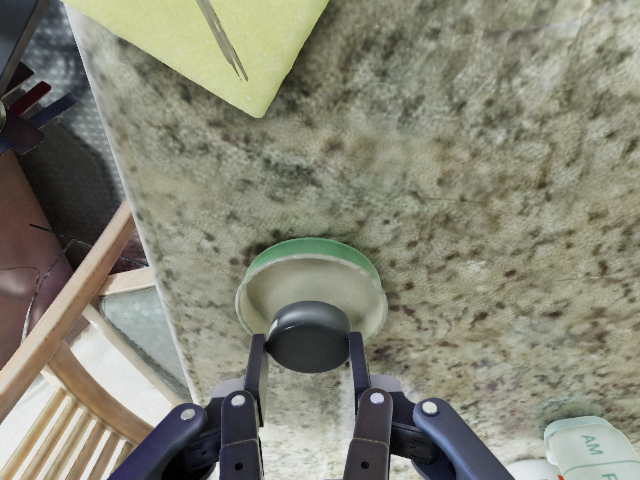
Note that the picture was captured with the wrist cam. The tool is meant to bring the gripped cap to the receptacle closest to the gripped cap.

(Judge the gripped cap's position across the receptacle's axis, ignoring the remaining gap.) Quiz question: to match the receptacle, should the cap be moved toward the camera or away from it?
Toward it
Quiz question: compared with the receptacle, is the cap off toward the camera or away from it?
Away from it
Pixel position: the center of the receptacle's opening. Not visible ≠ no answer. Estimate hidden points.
[311, 313]
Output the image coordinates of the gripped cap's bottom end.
[311, 327]
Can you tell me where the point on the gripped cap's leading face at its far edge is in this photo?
[309, 351]
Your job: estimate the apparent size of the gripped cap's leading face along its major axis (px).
81
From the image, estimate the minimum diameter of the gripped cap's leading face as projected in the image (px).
51
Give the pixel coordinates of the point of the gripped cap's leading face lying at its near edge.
[312, 299]
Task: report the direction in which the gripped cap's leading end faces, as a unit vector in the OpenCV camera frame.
[0.01, -0.63, 0.78]
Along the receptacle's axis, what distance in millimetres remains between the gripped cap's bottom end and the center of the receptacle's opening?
2.3 mm
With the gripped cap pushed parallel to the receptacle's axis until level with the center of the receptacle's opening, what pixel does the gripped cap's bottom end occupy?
[311, 323]
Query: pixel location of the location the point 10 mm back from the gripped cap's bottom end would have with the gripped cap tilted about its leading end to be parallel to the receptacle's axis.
[310, 344]
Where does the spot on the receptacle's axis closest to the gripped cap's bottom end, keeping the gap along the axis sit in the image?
[311, 316]
